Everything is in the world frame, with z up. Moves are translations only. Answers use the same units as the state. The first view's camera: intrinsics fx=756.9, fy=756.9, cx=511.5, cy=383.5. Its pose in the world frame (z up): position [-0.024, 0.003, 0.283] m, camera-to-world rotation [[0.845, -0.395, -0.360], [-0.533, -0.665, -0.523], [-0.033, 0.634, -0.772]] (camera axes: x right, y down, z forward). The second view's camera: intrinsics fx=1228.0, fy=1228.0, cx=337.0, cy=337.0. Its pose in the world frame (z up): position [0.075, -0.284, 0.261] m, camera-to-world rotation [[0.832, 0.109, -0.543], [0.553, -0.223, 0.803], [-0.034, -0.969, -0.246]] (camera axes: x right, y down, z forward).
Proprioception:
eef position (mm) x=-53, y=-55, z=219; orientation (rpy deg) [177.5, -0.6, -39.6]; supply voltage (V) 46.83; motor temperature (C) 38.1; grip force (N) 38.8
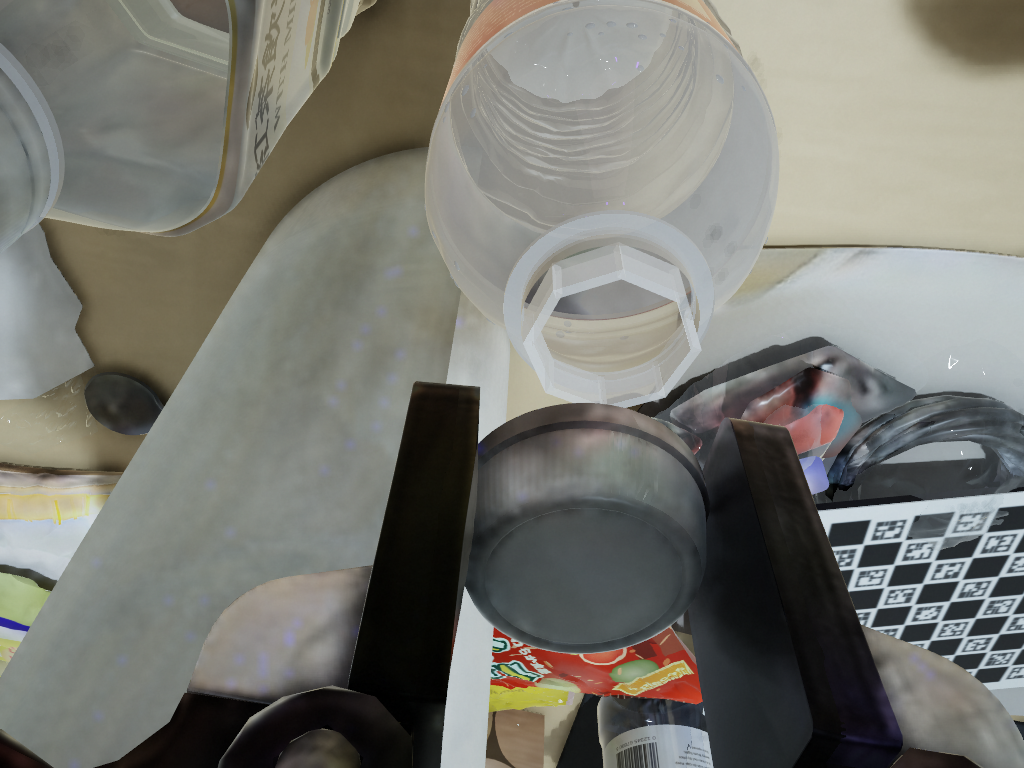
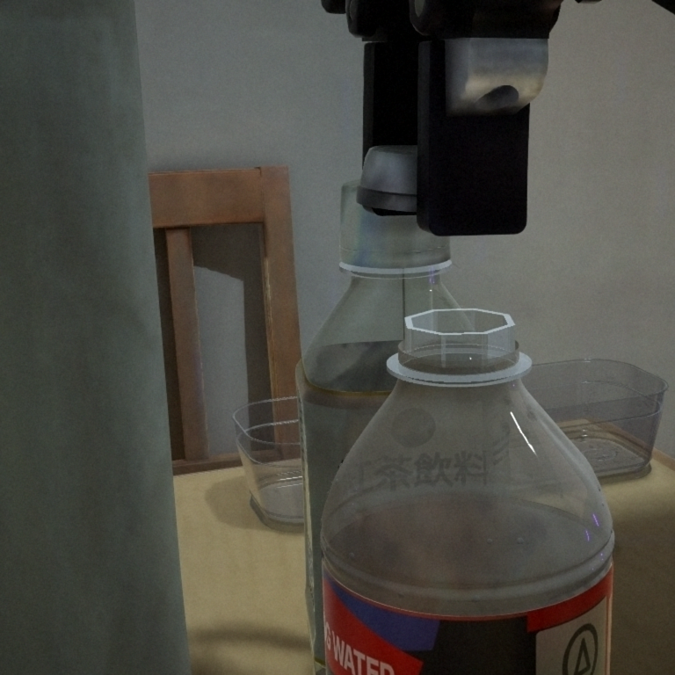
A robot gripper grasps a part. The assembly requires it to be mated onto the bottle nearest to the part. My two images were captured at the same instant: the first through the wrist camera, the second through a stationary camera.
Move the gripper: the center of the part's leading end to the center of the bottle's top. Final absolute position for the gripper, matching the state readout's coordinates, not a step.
x=-46, y=-54, z=194

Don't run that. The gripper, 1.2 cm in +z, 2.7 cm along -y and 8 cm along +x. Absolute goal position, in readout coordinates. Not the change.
x=27, y=-82, z=231
